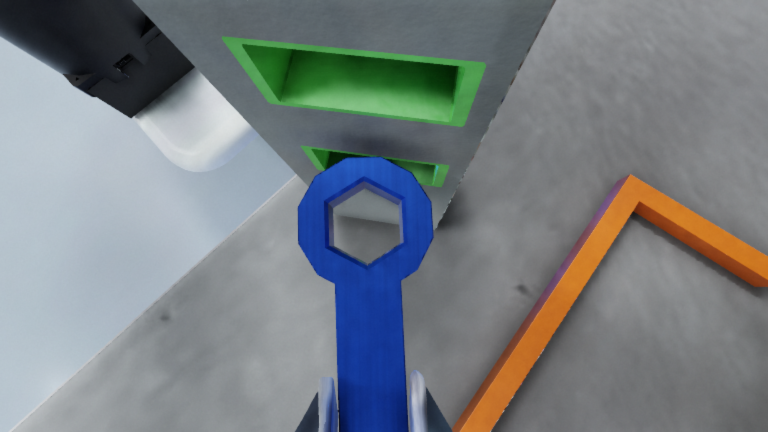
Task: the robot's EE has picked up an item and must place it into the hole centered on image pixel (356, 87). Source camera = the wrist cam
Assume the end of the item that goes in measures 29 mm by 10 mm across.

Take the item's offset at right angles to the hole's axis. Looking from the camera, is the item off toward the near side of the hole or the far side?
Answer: Far side
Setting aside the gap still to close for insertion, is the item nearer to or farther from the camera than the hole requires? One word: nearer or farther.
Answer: farther
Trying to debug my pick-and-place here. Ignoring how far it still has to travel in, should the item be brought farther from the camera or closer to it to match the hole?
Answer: Closer
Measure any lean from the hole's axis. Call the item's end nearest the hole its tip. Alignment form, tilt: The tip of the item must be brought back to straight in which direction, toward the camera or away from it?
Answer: The tip must be brought back 4° away from the camera.
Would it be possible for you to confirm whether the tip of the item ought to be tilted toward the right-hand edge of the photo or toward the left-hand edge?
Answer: It ought to be tilted toward the right-hand edge.
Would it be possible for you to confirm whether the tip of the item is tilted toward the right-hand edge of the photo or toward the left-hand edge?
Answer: It is tilted toward the left-hand edge.
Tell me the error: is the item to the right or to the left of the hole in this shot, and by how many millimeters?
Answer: To the right, 4.3 millimeters
